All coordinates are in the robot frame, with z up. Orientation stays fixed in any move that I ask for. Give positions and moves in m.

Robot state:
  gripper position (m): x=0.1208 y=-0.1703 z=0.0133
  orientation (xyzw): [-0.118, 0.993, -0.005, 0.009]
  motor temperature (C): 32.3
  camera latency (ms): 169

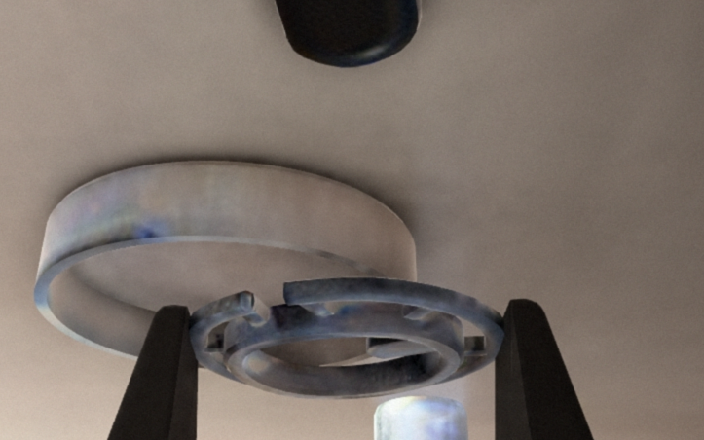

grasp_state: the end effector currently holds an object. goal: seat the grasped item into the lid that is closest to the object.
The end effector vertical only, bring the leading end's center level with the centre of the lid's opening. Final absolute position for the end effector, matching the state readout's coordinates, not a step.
x=0.1208 y=-0.1703 z=0.0099
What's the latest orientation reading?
[-0.118, 0.993, -0.005, 0.009]
